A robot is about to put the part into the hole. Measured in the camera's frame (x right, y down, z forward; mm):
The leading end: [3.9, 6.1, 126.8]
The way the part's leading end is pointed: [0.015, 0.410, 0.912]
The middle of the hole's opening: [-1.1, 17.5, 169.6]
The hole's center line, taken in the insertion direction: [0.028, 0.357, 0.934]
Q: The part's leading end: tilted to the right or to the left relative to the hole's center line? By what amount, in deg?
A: 1 deg left
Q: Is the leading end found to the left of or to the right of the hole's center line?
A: Right
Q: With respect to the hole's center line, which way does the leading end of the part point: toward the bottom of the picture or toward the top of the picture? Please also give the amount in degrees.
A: 3 deg down
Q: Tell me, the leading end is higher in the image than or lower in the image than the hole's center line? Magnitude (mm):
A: 4.7 mm lower
